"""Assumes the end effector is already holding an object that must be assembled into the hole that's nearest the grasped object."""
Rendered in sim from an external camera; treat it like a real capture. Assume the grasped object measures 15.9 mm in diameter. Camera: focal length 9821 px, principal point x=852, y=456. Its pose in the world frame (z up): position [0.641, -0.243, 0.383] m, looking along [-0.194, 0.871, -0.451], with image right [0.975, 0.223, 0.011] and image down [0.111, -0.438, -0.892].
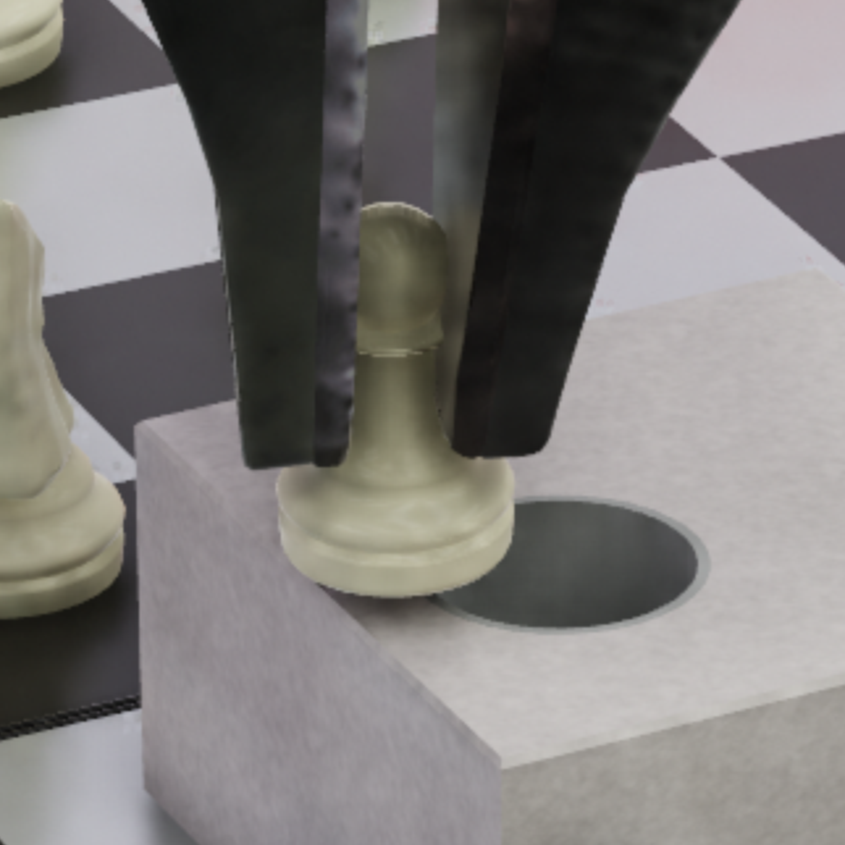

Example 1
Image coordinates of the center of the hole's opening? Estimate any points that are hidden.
x=559, y=563
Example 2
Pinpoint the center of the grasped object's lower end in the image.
x=397, y=543
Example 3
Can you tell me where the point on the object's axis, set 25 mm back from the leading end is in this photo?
x=388, y=208
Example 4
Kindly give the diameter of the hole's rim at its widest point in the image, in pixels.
278 px
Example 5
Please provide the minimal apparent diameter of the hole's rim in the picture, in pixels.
128 px
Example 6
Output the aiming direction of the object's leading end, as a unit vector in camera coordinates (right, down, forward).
[0.00, 0.88, 0.47]
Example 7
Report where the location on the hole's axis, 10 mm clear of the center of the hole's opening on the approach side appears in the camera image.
x=559, y=430
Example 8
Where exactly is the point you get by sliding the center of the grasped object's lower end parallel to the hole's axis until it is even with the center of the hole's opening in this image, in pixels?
x=397, y=582
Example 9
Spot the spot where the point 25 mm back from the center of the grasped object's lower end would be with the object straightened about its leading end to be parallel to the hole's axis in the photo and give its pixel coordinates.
x=393, y=205
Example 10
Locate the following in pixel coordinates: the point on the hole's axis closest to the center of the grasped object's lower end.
x=559, y=525
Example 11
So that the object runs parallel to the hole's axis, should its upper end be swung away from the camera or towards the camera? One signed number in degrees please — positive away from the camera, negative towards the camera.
1.1
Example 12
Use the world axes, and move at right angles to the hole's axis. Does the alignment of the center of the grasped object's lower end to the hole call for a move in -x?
No
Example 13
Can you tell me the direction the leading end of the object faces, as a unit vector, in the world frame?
[0.01, 0.02, -1.00]
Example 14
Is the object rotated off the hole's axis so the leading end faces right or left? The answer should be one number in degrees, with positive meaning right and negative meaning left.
0.7
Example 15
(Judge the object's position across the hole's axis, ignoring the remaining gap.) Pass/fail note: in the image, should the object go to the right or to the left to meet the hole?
To the right
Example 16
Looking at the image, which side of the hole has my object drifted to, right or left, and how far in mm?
Left, 10.8 mm
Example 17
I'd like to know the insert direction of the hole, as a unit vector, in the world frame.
[0.00, 0.00, -1.00]
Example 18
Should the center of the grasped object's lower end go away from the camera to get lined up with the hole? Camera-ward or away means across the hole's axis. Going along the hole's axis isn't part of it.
Yes
